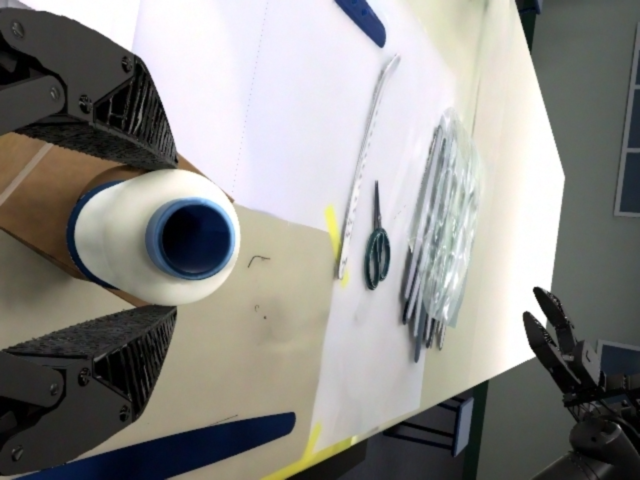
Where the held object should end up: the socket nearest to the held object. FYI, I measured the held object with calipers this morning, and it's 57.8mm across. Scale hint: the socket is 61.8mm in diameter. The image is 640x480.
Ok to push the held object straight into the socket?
No. Swing the held object's tail end 3° to the left and 13° toward the bottom of the picture, pivoting on its leading end. Move the held object 8.2 mm to the right and 3.1 mm toward the top of the picture. Then push it straight in.
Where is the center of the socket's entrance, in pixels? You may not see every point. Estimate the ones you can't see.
(133, 218)
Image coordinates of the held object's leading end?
(126, 235)
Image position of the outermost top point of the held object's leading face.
(117, 180)
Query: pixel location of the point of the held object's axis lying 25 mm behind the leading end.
(137, 235)
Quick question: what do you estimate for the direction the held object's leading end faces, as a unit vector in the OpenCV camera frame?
[-0.54, -0.01, 0.84]
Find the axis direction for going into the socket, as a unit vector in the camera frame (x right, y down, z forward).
[-0.51, -0.25, 0.83]
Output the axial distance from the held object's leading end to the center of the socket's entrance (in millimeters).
23.9 mm
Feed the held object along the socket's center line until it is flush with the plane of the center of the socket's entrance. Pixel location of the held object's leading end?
(119, 225)
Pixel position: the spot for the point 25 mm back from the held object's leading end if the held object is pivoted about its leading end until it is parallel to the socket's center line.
(136, 247)
